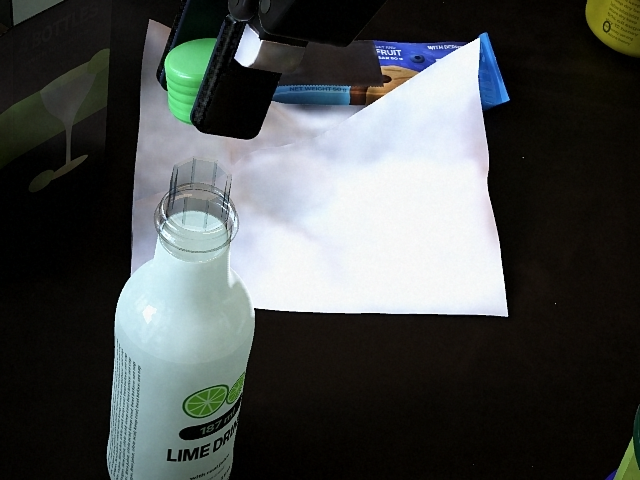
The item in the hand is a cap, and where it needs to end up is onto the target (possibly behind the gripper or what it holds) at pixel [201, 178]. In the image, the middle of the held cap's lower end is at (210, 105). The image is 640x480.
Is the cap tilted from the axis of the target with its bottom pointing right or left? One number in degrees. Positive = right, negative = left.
10.4
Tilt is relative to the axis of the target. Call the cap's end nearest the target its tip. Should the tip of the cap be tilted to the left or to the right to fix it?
The tip should be tilted to the left.
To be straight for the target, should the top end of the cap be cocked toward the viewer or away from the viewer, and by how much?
Toward the viewer, 10.7°
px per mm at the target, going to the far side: 2.2
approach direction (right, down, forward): [-0.13, 0.68, 0.72]
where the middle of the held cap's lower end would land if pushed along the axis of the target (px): (203, 166)
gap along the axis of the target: 26.7 mm
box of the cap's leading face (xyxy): [169, 84, 250, 127]
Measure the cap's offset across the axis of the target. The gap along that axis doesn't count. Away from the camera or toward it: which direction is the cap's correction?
Toward the camera.
